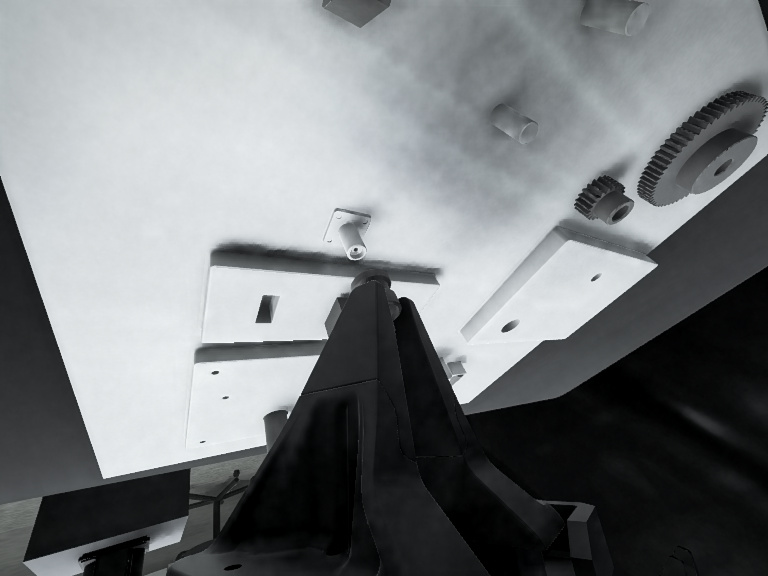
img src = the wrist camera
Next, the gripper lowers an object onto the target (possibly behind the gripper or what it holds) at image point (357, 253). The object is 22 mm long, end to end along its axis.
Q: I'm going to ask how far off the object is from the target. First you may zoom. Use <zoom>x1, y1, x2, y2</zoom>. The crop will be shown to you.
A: <zoom>310, 200, 410, 300</zoom>
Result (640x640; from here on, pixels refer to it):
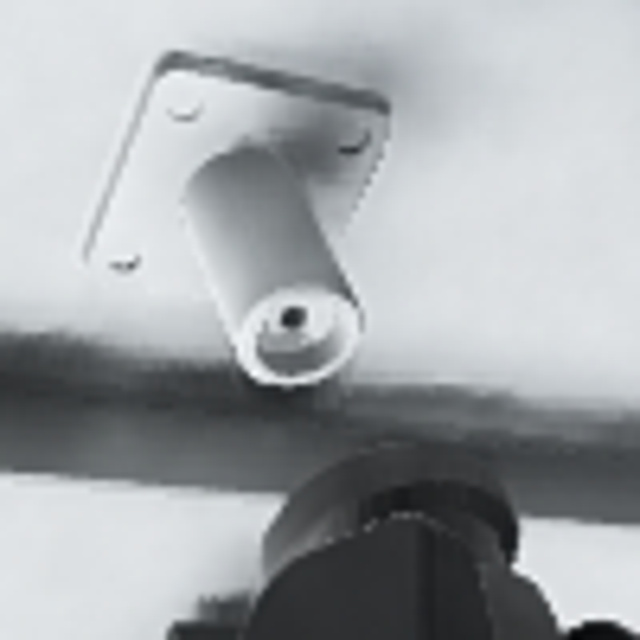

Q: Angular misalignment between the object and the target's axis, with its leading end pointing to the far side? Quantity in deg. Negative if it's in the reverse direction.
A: 0

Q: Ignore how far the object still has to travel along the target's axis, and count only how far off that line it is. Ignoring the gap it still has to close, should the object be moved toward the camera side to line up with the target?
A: No

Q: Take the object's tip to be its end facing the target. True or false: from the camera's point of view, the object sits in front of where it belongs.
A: True

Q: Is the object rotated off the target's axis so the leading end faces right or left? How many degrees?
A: right, 1°

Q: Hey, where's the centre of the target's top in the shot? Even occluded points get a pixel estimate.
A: [302, 339]

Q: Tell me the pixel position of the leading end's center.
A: [382, 530]

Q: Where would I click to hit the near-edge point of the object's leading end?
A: [346, 451]

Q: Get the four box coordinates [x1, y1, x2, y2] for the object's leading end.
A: [256, 435, 503, 617]

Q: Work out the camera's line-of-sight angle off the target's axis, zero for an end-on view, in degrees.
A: 44°

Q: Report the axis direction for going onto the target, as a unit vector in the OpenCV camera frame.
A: [-0.34, -0.71, 0.61]

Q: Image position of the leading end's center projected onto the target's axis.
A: [395, 545]
